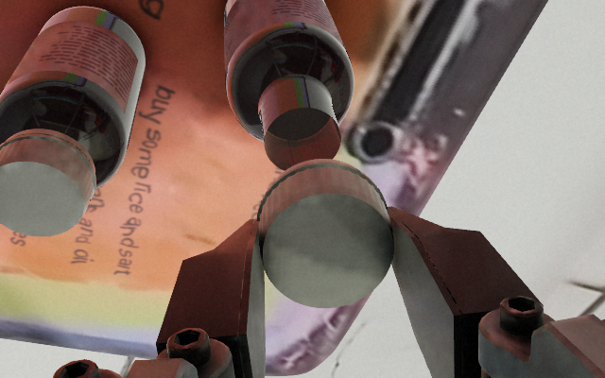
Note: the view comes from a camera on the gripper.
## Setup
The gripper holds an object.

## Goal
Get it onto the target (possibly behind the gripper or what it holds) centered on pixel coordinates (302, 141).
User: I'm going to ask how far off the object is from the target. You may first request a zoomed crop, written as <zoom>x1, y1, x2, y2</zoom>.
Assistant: <zoom>180, 100, 450, 370</zoom>
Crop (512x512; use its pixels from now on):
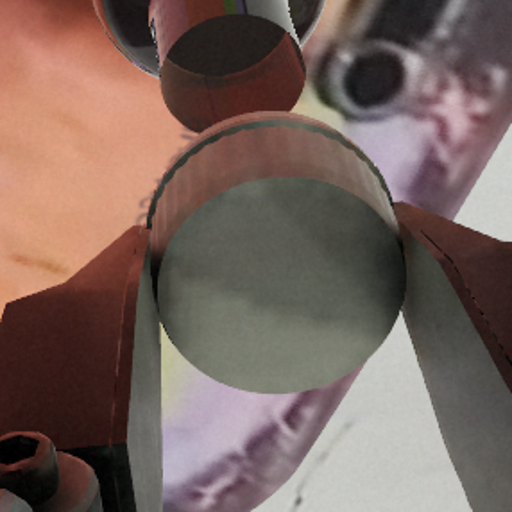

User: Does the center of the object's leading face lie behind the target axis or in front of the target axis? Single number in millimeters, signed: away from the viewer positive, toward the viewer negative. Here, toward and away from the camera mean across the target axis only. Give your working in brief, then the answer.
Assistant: Leading end at [267, 216], target at [233, 78]
Gap along the axis ≈ 31.9 mm
Pushed straight on, it lands at [236, 81]
Its miss has a component of 2.9 px away from the viewer
Scale that way ≈ 5.68 px/mm
Offset = 2.9 / 5.68 = 0.5 mm
So: 0.5

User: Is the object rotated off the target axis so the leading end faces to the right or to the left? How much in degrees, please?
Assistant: 1° right

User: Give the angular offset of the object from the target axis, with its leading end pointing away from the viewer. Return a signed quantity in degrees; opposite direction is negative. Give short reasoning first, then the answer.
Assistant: Leading end at [267, 216]
10 mm back along its center line: [274, 253]
If it were straight, that would be at [279, 269]
The difference has a component of 14.8 px toward the viewer
At about 6.28 px/mm, that's 14.8 / 6.28 = 2.4 mm
Its tail end leans asin(2.4 / 10) = 14° that way, so its leading end points away from the viewer
So: 14

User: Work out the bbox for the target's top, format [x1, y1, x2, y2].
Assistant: [159, 13, 306, 139]

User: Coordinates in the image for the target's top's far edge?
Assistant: [246, 137]

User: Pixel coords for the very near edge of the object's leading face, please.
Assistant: [244, 111]

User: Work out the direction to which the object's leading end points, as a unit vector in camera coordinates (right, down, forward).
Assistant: [-0.06, -0.40, 0.92]
